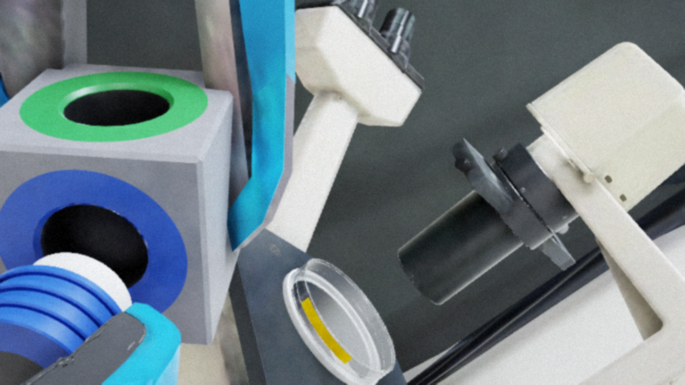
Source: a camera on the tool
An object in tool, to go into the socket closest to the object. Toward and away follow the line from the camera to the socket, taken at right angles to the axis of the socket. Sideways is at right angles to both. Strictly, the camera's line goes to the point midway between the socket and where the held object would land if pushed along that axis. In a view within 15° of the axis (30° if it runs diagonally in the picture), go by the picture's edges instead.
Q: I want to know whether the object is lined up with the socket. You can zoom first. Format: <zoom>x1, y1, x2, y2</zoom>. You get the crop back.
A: <zoom>0, 75, 310, 385</zoom>
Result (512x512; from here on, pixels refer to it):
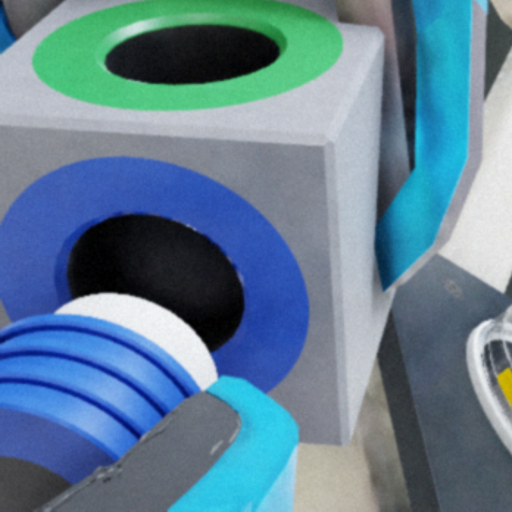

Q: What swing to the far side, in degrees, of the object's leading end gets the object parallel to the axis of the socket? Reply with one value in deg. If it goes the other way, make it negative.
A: -2

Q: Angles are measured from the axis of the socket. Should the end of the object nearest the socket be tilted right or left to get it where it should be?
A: left

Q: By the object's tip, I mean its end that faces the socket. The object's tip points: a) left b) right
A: b

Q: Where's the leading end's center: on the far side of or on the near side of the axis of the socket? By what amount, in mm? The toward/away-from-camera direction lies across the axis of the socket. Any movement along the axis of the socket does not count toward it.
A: Far side, 4.0 mm
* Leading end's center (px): (130, 369)
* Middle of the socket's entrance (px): (152, 295)
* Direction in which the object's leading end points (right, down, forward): [0.08, -0.44, 0.90]
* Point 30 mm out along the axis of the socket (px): (88, 400)
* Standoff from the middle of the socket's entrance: 15.3 mm
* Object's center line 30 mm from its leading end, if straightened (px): (59, 491)
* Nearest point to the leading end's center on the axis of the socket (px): (121, 345)
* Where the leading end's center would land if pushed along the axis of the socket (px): (160, 318)
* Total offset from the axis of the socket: 5.2 mm
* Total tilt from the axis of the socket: 4°
